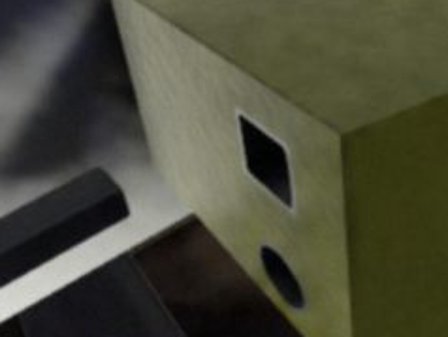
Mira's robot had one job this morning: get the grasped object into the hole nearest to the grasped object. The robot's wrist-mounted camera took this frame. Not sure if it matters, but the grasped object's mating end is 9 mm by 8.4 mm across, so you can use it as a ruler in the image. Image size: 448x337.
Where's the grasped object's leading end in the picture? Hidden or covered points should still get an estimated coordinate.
(115,189)
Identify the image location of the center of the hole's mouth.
(265,161)
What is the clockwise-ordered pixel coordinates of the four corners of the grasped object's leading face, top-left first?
(99,163), (122,188), (132,217), (109,191)
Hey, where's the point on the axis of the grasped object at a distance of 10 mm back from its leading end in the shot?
(70,215)
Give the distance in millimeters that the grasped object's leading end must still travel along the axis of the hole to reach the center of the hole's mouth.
24.3 mm
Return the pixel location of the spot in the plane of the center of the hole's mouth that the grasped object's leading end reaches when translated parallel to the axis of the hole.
(237,140)
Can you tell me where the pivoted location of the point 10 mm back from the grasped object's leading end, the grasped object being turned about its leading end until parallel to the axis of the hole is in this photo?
(67,209)
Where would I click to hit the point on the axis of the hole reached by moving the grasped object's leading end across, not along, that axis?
(134,213)
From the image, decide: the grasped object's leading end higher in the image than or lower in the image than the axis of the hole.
Higher
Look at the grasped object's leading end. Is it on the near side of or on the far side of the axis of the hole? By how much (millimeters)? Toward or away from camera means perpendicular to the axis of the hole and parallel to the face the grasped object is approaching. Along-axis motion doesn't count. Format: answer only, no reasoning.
6.7 mm to the far side
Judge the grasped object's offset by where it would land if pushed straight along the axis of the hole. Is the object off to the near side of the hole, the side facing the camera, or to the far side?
far
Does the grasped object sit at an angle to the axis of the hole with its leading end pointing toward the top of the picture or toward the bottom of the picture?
Up
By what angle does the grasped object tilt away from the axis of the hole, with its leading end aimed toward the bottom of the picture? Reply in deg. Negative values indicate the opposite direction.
-7
